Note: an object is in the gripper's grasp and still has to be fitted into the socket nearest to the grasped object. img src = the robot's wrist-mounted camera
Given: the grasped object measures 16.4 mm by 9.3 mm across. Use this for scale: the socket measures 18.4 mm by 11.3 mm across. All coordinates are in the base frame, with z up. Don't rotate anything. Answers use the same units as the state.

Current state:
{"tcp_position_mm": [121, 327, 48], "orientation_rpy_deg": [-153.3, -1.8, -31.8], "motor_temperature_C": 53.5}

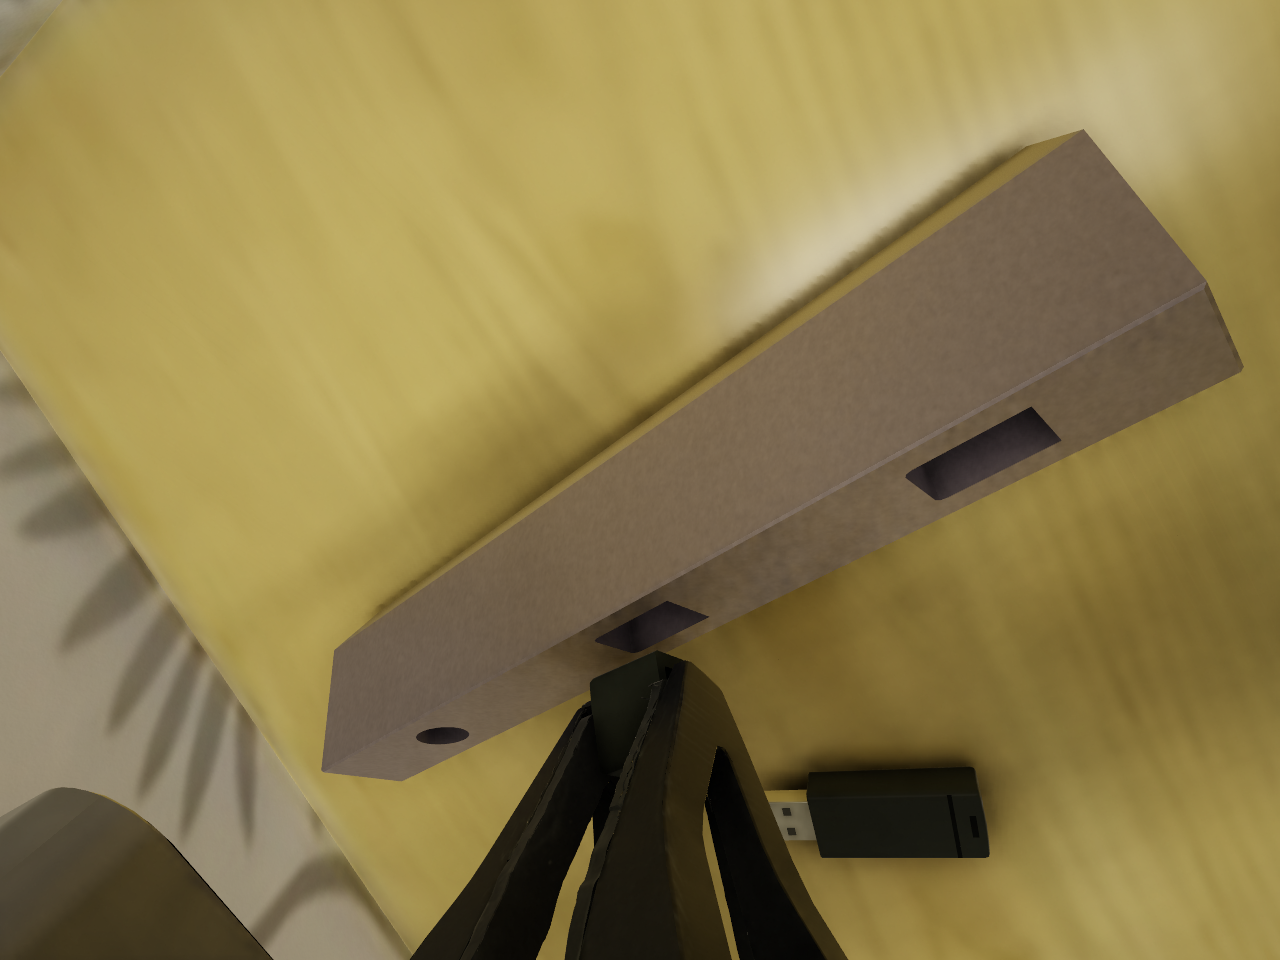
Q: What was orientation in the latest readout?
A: [-153.3, -1.8, -31.8]
